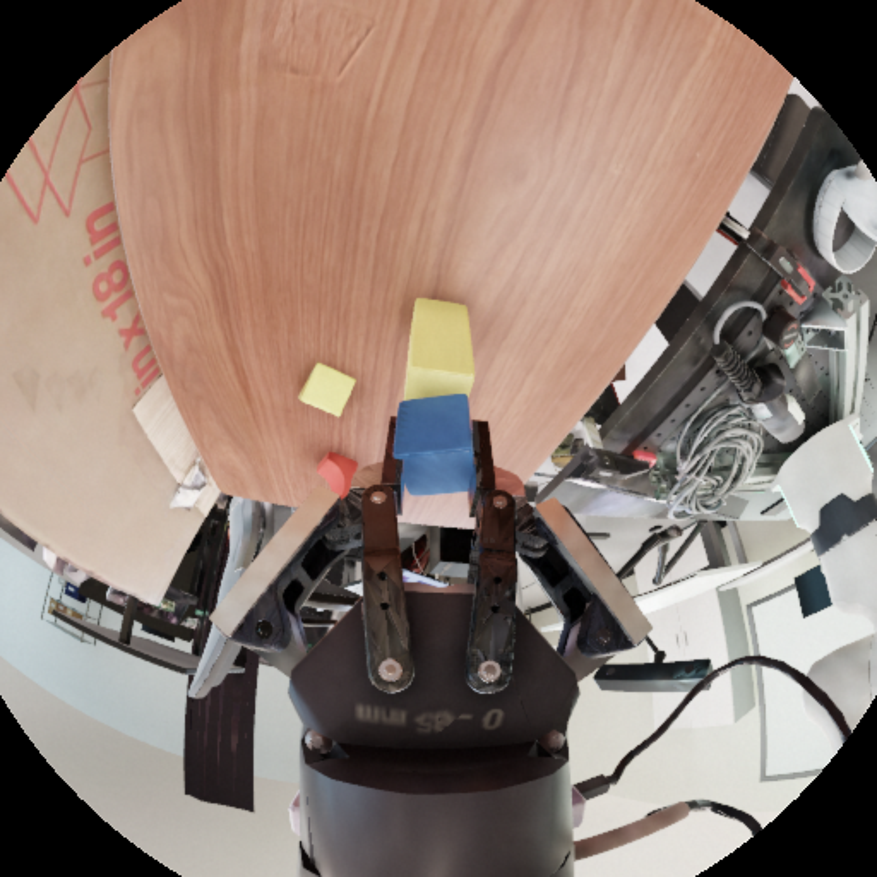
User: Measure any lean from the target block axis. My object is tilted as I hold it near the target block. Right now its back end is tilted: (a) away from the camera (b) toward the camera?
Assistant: b
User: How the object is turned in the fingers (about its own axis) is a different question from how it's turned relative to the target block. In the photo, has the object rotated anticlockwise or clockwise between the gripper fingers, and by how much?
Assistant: It has rotated 13° anticlockwise between the fingers.
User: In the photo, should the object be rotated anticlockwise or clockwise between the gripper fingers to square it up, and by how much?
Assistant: It should be rotated 13° clockwise between the fingers.
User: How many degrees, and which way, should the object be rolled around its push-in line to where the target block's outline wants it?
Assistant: 19° clockwise.
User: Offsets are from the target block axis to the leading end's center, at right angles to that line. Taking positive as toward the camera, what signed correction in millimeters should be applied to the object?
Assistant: +7.3 mm
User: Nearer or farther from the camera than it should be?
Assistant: farther
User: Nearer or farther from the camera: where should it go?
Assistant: nearer
